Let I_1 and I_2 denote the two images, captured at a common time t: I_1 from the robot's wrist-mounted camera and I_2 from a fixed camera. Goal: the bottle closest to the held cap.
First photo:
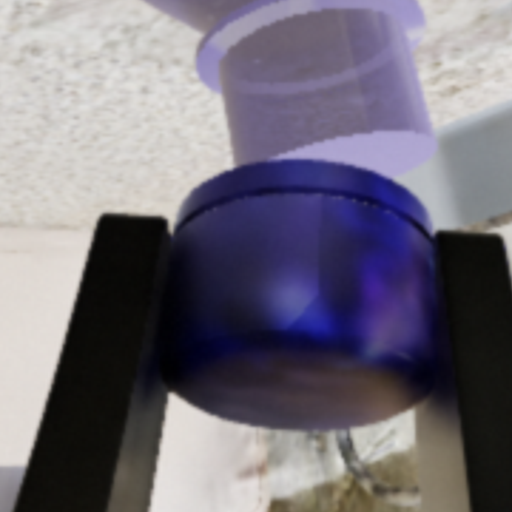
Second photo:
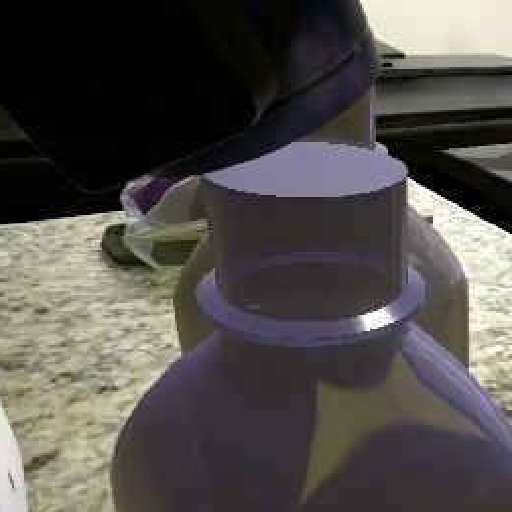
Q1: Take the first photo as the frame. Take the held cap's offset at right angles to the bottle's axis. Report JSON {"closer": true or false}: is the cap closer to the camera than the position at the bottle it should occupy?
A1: {"closer": true}
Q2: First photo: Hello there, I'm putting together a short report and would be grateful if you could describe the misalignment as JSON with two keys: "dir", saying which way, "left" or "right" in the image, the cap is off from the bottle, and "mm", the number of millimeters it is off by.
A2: {"dir": "left", "mm": 5.8}
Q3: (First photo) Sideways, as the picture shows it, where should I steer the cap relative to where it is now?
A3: Further right
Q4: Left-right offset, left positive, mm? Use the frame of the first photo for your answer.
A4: 5.8 mm
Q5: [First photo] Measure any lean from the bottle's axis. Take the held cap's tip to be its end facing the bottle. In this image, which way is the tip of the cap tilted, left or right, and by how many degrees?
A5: Right, 11 degrees
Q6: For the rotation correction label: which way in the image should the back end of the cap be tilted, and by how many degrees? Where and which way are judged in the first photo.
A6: Right, 11°
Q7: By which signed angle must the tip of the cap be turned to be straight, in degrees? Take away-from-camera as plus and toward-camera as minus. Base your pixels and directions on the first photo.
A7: -20°
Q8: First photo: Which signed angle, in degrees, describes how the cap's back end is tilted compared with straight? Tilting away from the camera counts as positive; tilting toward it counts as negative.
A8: -20°
